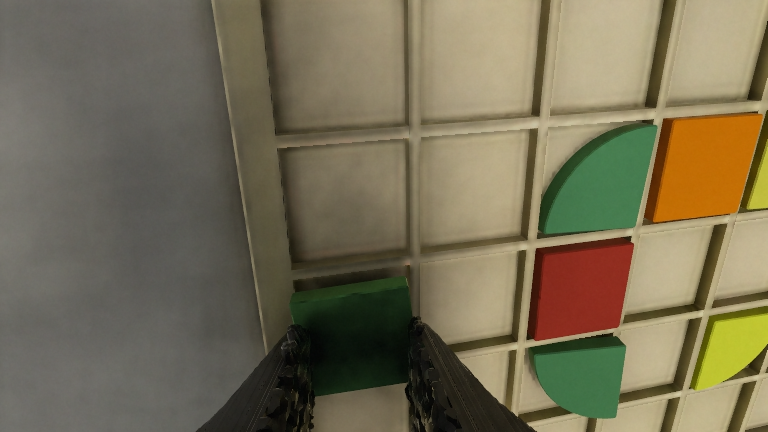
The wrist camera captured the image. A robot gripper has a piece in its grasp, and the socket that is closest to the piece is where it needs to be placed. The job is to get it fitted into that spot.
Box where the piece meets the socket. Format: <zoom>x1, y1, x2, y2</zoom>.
<zoom>270, 190, 480, 400</zoom>
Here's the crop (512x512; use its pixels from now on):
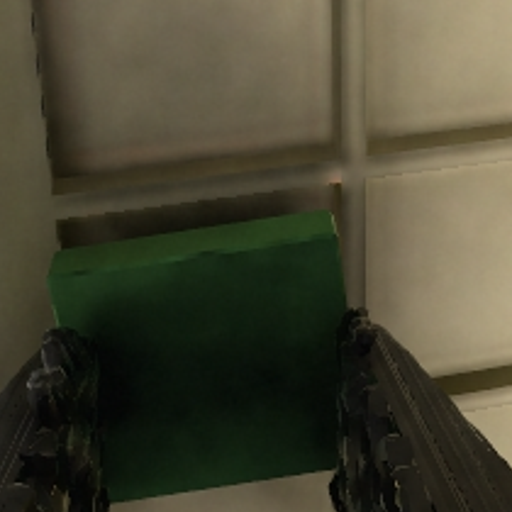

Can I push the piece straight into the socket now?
Not yet. Swing the piece's tail end 8° right, pivoting on its leading end. Twist it 6° clockwise, as seen from its tail end. Then slide it straight in.

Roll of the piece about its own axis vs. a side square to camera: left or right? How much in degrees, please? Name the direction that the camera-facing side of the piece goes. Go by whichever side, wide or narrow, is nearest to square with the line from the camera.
Left, 9°

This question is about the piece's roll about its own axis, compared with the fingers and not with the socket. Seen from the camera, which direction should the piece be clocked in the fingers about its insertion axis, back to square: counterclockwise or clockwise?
clockwise

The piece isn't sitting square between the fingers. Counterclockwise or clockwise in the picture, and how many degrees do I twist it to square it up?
Clockwise, 8°
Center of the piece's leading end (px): (214, 345)
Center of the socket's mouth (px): (209, 324)
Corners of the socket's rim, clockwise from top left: (51, 217), (343, 181), (346, 416), (82, 460)
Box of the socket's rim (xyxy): [51, 181, 346, 460]
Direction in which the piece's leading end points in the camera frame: [-0.06, -0.34, 0.94]
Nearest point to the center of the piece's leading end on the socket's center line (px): (214, 342)
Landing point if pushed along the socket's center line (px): (210, 326)
